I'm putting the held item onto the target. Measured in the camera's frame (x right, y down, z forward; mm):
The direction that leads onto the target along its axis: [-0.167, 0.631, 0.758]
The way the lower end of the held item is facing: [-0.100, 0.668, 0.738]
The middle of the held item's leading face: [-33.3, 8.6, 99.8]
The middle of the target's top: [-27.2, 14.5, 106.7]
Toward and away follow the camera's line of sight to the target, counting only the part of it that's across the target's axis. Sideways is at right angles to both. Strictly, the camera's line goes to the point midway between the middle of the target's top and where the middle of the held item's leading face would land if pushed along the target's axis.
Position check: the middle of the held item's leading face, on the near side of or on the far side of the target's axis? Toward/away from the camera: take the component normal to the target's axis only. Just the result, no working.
far side
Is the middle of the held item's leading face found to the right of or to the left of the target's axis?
left
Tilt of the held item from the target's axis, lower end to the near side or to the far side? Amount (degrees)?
near side, 3.3°
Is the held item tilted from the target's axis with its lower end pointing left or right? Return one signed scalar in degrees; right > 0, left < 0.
3.1
